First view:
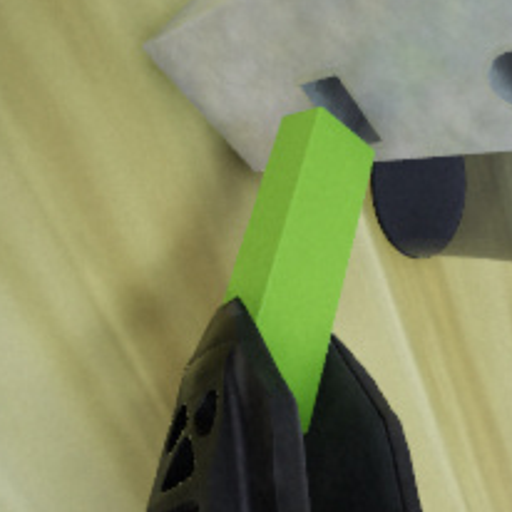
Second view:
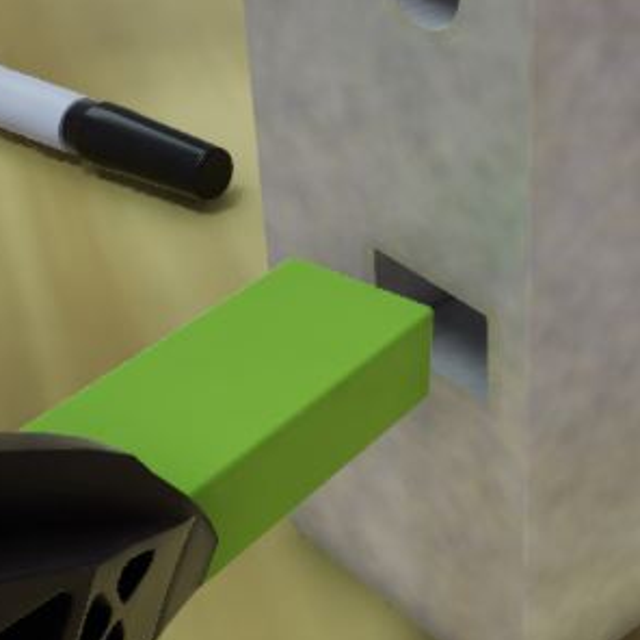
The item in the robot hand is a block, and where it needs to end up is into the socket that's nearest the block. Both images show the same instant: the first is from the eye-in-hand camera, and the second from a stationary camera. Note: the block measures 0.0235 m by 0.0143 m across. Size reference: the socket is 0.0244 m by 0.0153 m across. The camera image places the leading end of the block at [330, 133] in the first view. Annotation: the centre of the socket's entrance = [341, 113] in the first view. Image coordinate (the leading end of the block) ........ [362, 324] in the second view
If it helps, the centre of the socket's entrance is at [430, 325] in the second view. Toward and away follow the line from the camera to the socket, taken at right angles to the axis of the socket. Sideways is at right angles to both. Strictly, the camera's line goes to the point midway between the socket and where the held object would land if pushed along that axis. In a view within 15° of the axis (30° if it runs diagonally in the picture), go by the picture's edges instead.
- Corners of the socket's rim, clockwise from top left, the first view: [299, 84], [336, 75], [382, 141], [344, 146]
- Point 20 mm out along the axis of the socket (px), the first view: [306, 164]
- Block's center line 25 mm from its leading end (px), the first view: [306, 218]
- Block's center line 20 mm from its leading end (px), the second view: [271, 391]
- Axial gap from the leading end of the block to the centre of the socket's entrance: 11 mm
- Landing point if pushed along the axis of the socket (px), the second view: [420, 295]
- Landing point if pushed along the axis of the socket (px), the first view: [348, 106]
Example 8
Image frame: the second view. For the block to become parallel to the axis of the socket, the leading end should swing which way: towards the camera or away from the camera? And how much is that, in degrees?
15° towards
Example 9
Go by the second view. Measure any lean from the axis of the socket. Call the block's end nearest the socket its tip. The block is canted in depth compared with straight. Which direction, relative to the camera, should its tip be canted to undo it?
Toward the camera
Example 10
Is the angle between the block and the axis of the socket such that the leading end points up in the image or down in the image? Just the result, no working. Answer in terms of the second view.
Up
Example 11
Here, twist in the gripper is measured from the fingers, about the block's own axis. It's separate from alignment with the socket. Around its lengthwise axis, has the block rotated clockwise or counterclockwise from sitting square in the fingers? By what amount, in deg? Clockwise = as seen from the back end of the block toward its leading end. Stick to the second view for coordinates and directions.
1° clockwise
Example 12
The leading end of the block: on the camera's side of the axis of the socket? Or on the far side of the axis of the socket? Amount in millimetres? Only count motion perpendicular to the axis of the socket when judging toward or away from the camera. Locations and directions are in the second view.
1 mm to the camera's side
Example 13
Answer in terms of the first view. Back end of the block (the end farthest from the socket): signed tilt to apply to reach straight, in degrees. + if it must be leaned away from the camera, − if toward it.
-5°
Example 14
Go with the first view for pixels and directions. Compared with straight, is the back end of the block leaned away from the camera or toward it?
Away from the camera
